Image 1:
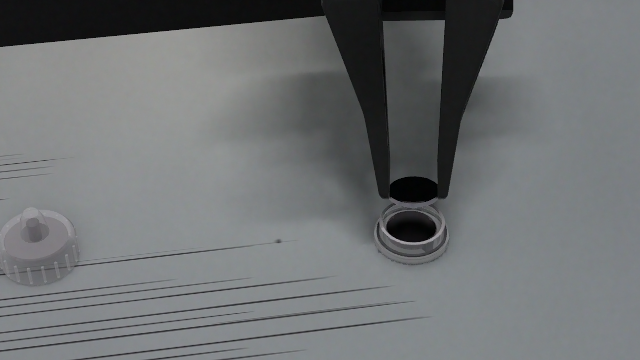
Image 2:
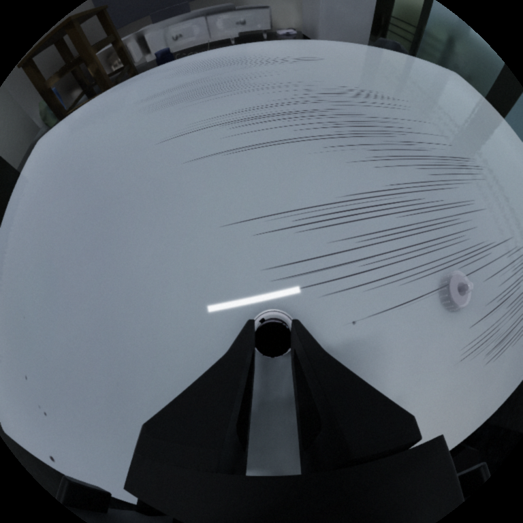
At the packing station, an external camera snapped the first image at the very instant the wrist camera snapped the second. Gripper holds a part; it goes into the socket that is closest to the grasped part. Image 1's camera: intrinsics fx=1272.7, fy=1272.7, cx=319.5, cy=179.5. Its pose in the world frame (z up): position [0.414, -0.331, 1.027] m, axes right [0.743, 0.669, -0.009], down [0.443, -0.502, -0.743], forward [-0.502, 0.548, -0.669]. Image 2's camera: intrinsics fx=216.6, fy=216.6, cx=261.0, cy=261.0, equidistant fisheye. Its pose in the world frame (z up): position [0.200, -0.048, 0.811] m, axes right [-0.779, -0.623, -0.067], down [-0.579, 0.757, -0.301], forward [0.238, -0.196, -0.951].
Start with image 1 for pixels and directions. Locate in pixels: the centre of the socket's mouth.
(412, 221)

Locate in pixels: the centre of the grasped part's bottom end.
(413, 196)

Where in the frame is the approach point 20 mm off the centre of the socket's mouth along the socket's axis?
(414, 183)

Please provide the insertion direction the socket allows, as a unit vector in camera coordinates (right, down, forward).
[0.01, 0.74, 0.67]

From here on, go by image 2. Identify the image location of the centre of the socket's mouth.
(273, 333)

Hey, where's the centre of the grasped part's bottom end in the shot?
(272, 338)

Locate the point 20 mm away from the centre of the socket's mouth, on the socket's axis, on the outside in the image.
(272, 334)

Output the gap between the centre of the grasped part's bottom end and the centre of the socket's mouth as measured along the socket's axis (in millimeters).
11.2

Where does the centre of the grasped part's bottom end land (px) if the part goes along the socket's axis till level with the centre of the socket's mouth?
(273, 337)

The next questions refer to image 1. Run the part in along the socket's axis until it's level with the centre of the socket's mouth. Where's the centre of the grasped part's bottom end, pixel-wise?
(412, 217)

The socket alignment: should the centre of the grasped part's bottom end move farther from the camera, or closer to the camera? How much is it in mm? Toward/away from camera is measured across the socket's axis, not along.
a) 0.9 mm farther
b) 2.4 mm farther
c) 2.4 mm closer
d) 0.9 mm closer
c

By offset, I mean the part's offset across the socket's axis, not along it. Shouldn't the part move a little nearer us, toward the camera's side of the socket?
Yes

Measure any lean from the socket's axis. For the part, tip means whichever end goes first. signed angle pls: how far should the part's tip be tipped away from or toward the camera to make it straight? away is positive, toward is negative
+12°

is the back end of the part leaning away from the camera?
yes
